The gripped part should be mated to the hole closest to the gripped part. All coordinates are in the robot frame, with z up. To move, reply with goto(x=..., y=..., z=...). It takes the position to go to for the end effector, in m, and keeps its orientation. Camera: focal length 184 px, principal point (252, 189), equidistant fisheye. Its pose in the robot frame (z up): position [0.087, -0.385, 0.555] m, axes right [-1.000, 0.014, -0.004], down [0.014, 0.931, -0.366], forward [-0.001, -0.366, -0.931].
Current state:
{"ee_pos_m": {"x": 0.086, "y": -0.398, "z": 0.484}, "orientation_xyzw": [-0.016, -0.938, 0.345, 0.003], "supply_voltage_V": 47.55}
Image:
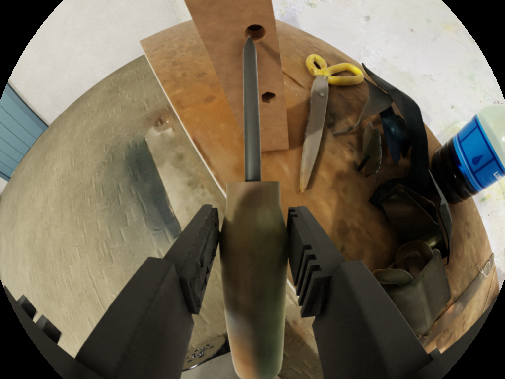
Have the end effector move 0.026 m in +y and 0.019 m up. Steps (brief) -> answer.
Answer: Now at {"x": 0.086, "y": -0.398, "z": 0.484}
Move by {"x": 0.000, "y": 0.026, "z": 0.019}
x: 0.086 + 0.000 = 0.086
y: -0.398 + 0.026 = -0.372
z: 0.484 + 0.019 = 0.503
Answer: goto(x=0.086, y=-0.372, z=0.503)
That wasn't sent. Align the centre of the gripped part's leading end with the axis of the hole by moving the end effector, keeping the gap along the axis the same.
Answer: goto(x=0.083, y=-0.398, z=0.484)
